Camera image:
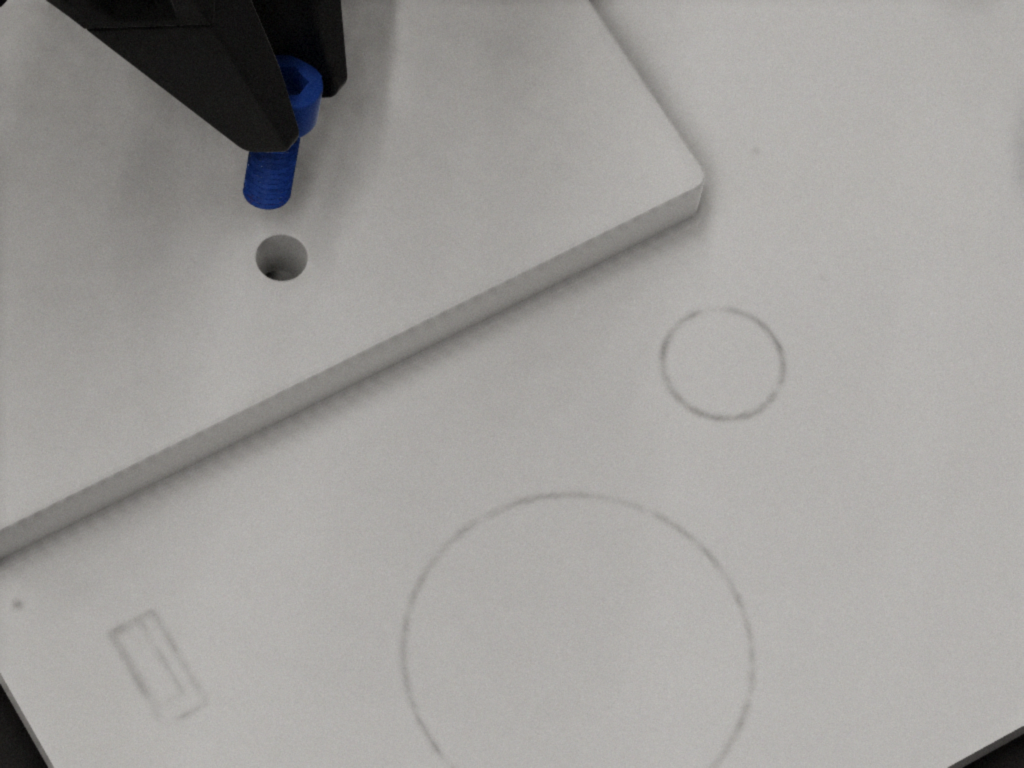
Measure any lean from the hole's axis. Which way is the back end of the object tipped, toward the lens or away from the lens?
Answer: Away from the lens
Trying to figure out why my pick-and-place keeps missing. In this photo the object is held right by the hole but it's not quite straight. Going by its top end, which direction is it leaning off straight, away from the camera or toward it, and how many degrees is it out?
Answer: Away from the camera, 15°
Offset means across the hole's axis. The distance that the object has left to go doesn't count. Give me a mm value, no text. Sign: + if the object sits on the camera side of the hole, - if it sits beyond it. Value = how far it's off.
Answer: -7.2
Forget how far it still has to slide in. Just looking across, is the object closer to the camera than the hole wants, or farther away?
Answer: farther away
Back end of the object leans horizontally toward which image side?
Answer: Right
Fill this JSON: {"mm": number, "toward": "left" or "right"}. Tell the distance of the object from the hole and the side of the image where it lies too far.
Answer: {"mm": 3.4, "toward": "left"}
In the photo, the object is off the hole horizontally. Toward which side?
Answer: The left side
